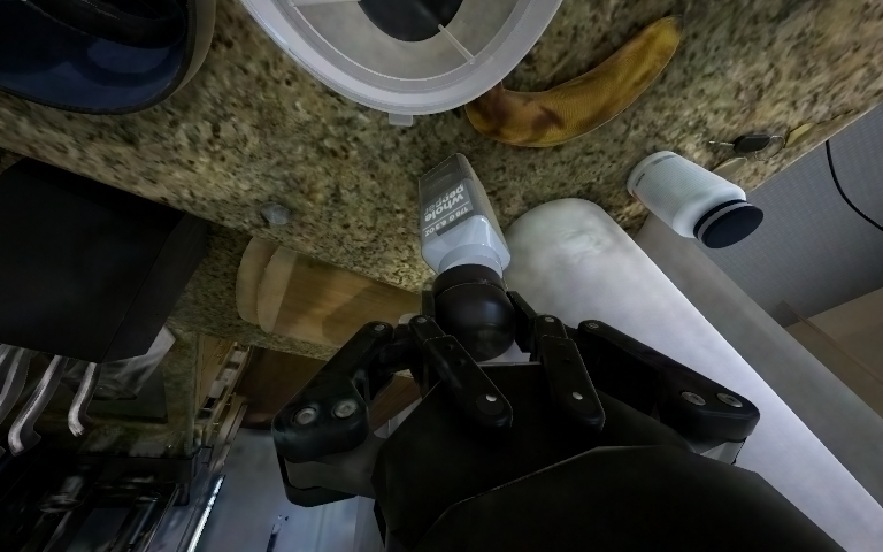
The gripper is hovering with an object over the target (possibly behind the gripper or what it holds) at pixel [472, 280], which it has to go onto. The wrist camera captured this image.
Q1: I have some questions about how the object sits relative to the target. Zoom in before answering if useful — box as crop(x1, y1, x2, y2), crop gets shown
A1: crop(390, 220, 540, 370)
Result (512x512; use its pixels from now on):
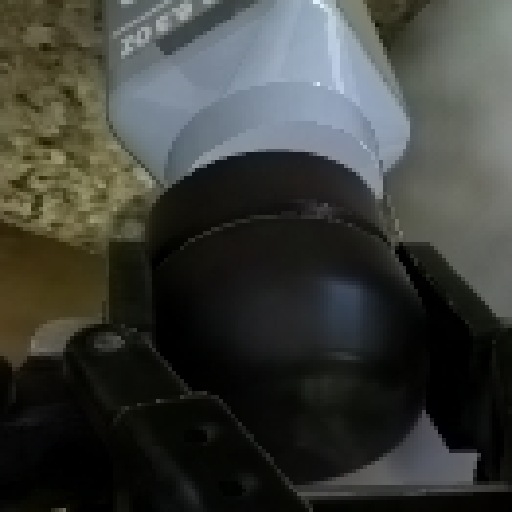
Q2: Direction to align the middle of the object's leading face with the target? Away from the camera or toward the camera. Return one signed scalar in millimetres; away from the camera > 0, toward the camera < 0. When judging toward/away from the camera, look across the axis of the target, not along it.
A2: -3
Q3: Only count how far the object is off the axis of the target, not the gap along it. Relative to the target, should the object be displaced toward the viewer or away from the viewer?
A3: Toward the viewer
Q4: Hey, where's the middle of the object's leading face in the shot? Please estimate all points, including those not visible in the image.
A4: (261, 234)
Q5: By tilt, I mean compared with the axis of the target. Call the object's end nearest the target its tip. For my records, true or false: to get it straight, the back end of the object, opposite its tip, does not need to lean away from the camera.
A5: True
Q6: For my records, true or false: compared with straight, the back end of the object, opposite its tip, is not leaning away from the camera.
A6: False
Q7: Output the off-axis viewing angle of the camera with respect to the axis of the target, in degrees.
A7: 47°
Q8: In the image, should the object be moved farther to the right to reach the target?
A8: Yes
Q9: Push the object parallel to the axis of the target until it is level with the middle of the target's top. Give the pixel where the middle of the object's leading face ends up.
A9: (258, 220)
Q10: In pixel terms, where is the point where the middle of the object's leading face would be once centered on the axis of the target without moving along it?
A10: (282, 218)
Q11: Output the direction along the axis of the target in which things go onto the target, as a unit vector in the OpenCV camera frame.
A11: [-0.08, -0.70, 0.71]
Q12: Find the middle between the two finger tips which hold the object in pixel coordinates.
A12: (266, 285)
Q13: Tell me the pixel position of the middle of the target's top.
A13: (279, 205)
